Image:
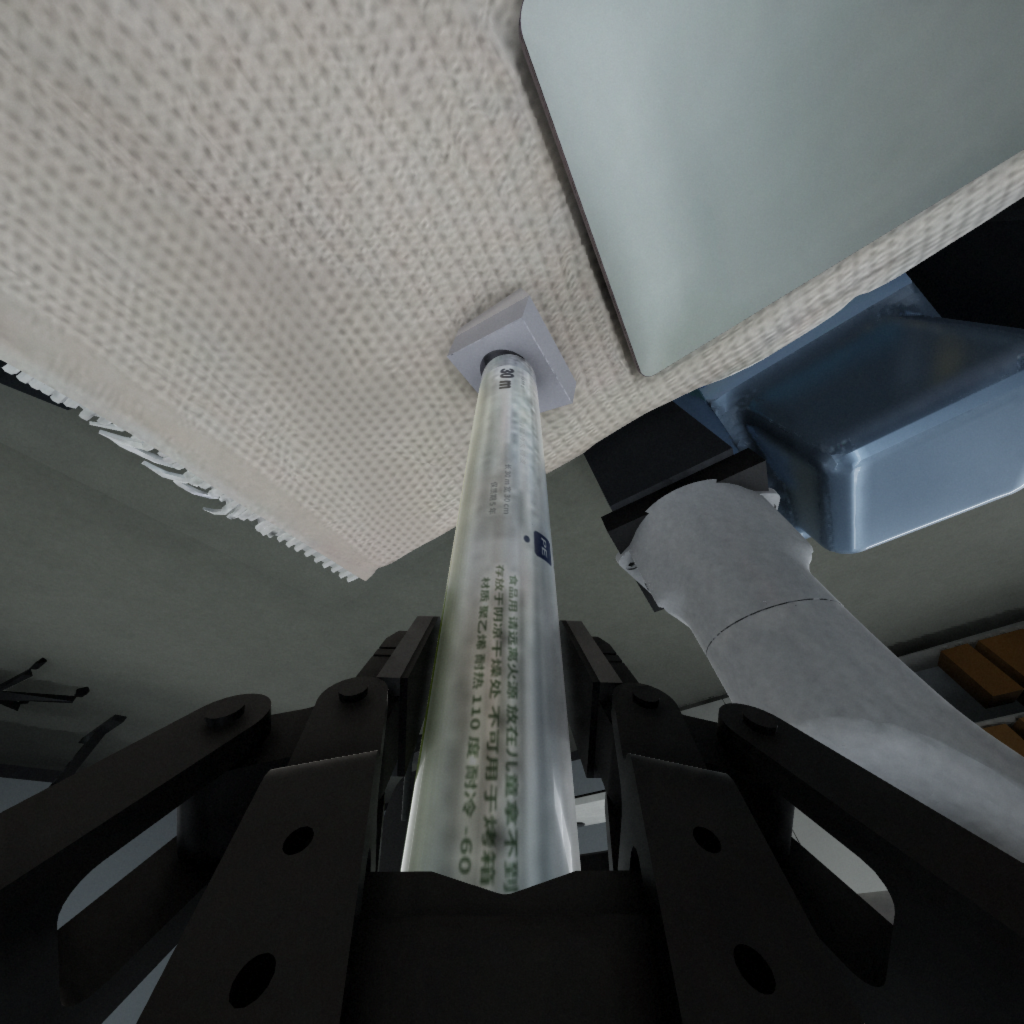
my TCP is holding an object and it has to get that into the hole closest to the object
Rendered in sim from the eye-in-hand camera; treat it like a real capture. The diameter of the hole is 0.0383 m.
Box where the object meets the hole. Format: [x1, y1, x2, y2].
[350, 290, 620, 560]
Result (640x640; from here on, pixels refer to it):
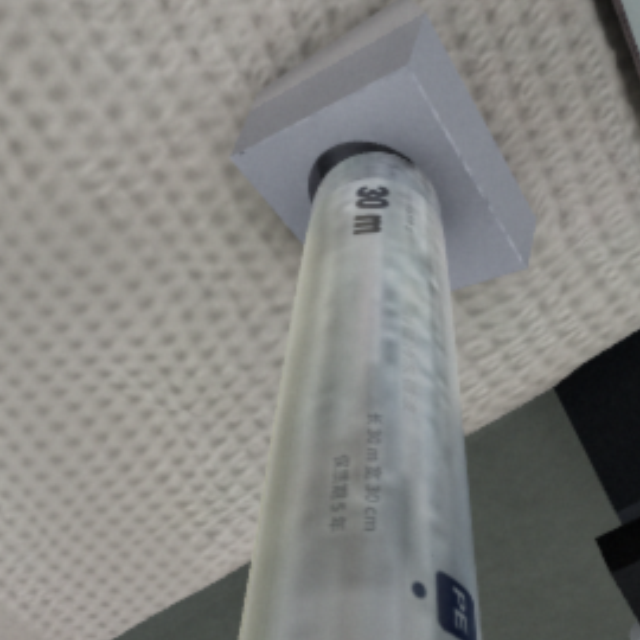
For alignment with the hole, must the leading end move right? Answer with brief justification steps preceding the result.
Leading end at (376, 216), hole at (371, 200)
Gap along the axis ≈ 6.0 mm
Pushed straight in, it lands at (381, 201)
Its miss has a component of 9.5 px right
Scale that way ≈ 3.46 px/mm
Offset = 9.5 / 3.46 = 2.7 mm
=> No
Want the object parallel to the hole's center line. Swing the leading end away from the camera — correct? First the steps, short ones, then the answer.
If it were straight, the object would be seen about 44° from end-on
It's seen about 26° from end-on
Its rear end leans 44 - 26 = 18° towards the camera, so its leading end points away from the camera
=> No
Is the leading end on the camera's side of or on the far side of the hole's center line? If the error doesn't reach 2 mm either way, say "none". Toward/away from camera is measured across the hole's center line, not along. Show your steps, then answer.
Leading end at (376, 216), hole at (371, 200)
Gap along the axis ≈ 6.0 mm
Pushed straight in, it lands at (381, 201)
Its miss has a component of 2.2 px towards the camera
Scale that way ≈ 2.7 px/mm
Offset = 2.2 / 2.7 = 0.8 mm
=> none
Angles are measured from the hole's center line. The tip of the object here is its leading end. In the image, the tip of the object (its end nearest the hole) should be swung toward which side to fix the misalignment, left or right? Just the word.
right
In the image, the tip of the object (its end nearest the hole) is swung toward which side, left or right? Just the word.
left
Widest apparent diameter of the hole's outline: 133 px
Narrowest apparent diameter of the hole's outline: 103 px
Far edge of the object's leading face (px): (360, 272)
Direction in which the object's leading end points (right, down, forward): [0.01, -0.75, 0.66]
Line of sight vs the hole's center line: 43°
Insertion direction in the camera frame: [0.22, -0.88, 0.42]
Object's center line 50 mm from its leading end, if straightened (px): (333, 351)
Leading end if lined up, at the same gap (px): (366, 214)
